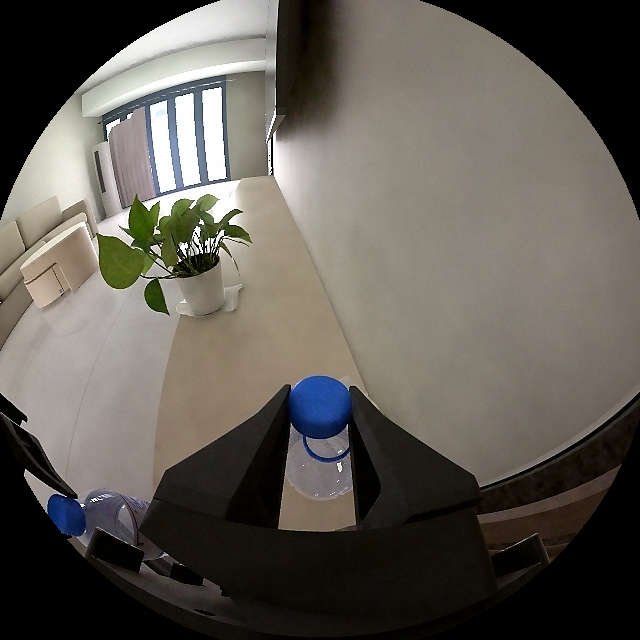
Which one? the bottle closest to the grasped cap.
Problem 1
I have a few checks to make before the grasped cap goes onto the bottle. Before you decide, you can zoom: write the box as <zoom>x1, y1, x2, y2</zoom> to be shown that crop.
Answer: <zoom>250, 370, 380, 500</zoom>
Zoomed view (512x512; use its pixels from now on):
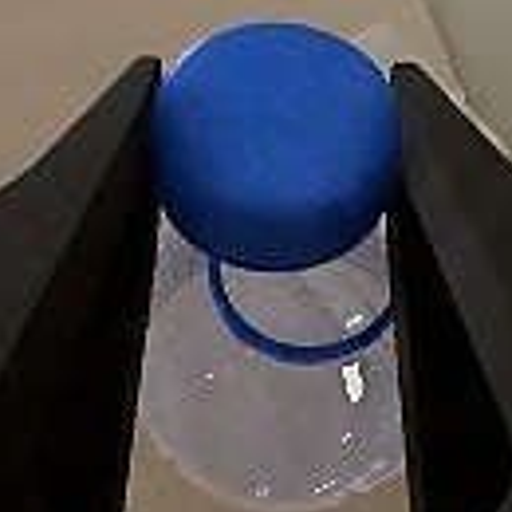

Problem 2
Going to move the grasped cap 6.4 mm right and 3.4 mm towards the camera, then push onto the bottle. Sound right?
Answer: Not yet. Swing the grasped cap's tail end 9° towards the camera, pivoting on its leading end. Then make that move, and slide it straight on.

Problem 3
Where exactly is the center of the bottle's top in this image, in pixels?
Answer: (314, 240)

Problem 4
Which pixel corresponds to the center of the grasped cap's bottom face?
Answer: (273, 169)

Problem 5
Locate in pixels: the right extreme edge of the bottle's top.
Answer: (408, 249)

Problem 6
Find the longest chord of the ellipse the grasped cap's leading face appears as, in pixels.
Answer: 239

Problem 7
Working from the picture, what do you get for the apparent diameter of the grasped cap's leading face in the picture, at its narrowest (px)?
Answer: 195

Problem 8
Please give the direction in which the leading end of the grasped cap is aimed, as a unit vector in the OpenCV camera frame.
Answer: [-0.03, 0.83, 0.56]

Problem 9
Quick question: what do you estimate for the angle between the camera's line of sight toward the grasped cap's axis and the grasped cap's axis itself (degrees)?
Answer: 33

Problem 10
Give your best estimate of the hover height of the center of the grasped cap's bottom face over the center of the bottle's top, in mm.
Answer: 15.1

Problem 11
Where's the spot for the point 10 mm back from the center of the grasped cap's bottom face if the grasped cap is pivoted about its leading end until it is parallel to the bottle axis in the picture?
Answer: (276, 135)

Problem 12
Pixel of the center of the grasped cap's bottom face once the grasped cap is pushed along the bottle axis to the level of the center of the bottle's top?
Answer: (270, 212)
